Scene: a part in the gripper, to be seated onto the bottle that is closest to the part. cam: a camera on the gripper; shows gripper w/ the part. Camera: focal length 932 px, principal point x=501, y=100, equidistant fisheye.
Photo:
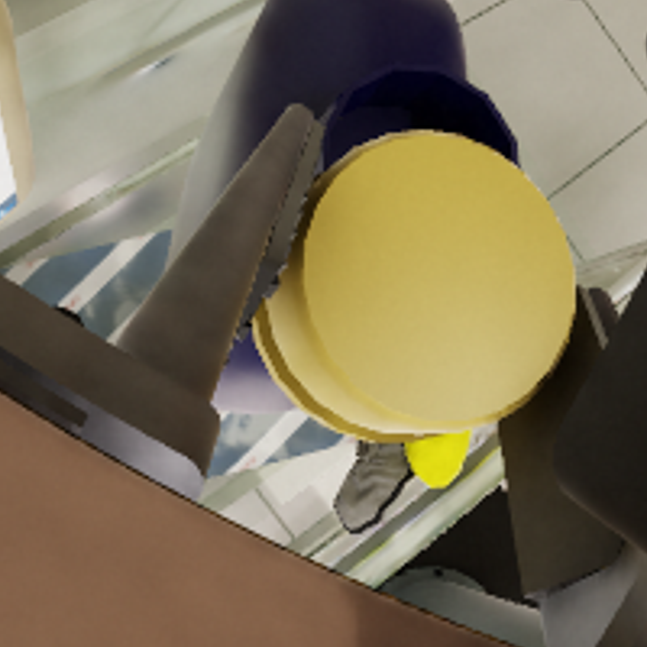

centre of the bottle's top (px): x=425, y=163
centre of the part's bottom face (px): x=388, y=300
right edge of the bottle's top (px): x=522, y=176
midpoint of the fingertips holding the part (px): x=413, y=269
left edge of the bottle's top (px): x=320, y=148
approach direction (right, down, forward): [-0.43, 0.33, 0.84]
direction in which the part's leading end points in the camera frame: [-0.43, 0.34, 0.84]
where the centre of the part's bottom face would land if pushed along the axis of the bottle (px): x=367, y=309
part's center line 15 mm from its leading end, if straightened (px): x=421, y=286
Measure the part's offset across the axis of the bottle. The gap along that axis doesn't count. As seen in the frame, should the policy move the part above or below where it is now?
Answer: Above
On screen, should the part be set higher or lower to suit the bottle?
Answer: higher
